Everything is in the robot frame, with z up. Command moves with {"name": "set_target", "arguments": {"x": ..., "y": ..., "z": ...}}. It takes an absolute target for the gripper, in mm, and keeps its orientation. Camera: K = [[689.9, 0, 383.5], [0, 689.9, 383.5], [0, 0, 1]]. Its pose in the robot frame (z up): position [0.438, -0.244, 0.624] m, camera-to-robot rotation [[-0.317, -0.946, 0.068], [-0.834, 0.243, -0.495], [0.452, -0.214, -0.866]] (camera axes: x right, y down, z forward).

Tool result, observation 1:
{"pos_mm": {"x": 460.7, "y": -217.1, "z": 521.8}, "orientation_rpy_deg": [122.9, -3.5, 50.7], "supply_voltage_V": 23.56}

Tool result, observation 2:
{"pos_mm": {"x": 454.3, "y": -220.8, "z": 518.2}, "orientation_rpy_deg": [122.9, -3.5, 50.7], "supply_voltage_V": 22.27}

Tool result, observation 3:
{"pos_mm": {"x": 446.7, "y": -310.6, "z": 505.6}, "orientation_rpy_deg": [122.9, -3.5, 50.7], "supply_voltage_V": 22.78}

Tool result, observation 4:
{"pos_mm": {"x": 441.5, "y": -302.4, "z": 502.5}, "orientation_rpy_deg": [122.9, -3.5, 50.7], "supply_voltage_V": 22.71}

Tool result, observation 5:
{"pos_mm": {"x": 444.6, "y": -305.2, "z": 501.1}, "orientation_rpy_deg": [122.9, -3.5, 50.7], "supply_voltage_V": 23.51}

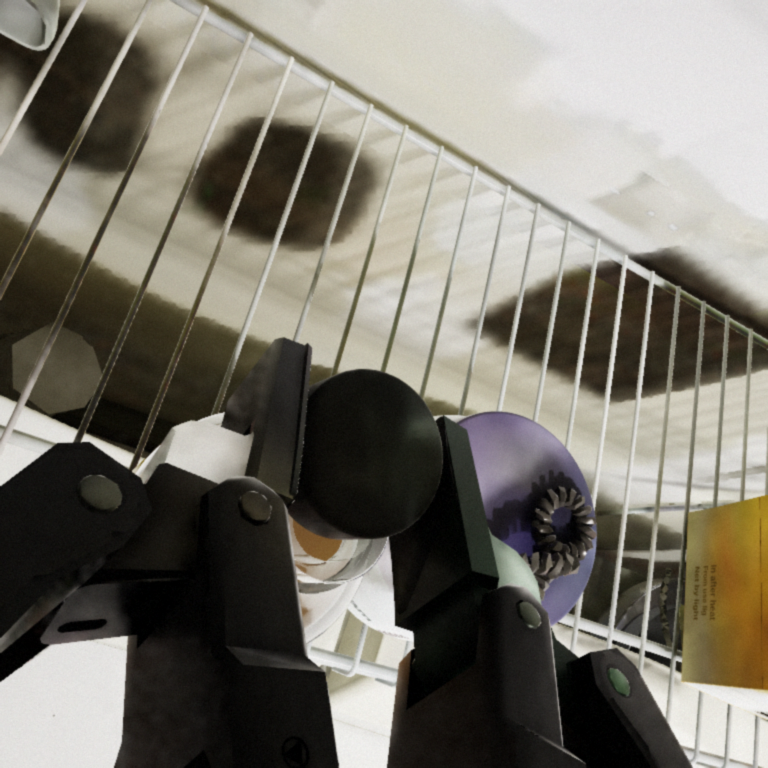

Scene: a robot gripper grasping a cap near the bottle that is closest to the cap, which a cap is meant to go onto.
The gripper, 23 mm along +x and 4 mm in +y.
{"name": "set_target", "arguments": {"x": 467.6, "y": -301.2, "z": 501.1}}

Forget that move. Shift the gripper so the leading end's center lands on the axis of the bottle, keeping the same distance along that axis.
{"name": "set_target", "arguments": {"x": 432.9, "y": -304.6, "z": 501.1}}
